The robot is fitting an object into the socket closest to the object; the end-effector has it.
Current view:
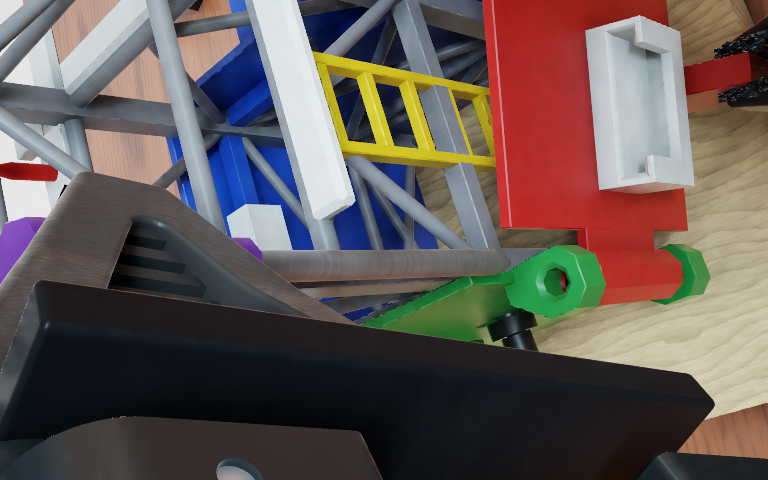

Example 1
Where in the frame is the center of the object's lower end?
(507, 262)
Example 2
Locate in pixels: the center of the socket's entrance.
(553, 282)
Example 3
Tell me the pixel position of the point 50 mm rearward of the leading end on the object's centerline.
(363, 264)
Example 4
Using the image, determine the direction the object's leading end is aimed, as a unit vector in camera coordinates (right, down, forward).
[0.68, 0.01, 0.73]
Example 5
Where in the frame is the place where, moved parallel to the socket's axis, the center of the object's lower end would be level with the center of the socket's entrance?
(523, 261)
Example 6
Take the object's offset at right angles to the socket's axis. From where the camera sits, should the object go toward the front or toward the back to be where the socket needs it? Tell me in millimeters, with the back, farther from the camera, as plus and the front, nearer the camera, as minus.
-8.2 mm
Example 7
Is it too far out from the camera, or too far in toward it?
Too far out from the camera, 8.2 mm.
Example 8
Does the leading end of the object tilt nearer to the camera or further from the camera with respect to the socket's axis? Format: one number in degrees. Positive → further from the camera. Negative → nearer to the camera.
-1
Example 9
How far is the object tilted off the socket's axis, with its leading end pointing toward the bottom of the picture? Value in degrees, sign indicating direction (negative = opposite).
0
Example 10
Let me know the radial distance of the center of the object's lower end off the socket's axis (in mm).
9.8 mm
